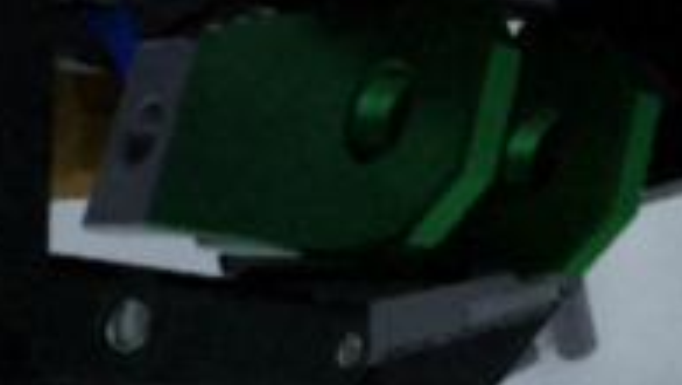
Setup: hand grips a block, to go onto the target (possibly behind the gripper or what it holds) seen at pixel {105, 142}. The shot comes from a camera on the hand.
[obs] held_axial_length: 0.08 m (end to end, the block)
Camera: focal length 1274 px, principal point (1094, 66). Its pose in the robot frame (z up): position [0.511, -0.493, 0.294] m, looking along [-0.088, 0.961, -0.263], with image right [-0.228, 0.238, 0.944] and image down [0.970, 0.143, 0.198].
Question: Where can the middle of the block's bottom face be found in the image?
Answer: (184, 150)

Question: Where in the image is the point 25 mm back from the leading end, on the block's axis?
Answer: (285, 146)

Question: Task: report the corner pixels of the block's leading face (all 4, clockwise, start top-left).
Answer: (135, 41), (280, 80), (231, 254), (75, 230)

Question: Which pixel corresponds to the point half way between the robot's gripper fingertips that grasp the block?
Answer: (447, 136)

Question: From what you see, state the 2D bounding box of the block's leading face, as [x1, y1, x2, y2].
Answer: [75, 41, 280, 254]

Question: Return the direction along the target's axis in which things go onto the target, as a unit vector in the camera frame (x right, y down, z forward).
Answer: [-0.94, -0.20, 0.26]

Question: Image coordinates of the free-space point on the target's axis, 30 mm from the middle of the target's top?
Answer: (275, 191)

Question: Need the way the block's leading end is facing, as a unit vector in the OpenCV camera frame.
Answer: [-0.87, 0.06, 0.49]

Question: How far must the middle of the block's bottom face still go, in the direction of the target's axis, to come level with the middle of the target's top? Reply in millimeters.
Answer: 7 mm

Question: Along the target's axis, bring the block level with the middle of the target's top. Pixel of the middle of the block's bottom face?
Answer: (146, 139)

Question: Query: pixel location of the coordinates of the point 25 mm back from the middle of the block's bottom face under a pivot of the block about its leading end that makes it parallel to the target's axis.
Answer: (325, 190)

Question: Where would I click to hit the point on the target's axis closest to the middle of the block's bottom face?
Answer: (144, 153)

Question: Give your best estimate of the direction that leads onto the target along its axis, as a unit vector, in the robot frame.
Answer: [0.00, 0.00, -1.00]

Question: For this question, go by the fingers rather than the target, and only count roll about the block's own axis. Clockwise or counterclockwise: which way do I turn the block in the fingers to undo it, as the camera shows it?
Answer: counterclockwise

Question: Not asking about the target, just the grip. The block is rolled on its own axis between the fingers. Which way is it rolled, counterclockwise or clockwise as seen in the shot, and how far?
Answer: Clockwise, 14°

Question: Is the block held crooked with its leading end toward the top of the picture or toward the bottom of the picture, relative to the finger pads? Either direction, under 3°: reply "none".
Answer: none

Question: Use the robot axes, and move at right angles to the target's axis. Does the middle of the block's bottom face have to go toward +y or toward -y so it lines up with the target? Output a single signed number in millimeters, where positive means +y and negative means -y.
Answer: -6

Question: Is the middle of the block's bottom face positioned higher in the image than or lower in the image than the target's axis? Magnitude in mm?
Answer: 2 mm higher

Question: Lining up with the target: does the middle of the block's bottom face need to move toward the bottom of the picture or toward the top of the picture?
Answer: Down

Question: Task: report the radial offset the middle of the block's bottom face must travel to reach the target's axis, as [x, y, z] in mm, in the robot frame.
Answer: [0.9, -5.7, 0.0]

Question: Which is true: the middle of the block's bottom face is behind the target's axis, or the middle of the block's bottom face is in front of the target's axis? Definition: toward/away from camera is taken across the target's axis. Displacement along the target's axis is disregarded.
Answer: Behind

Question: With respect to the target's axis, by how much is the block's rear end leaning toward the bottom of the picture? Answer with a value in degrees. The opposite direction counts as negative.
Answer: -9

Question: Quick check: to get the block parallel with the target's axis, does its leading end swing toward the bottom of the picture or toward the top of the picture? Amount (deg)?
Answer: 9° up

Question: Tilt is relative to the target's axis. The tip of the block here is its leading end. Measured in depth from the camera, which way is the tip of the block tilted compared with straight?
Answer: Away from the camera

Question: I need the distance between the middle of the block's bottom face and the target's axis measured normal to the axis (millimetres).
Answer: 6
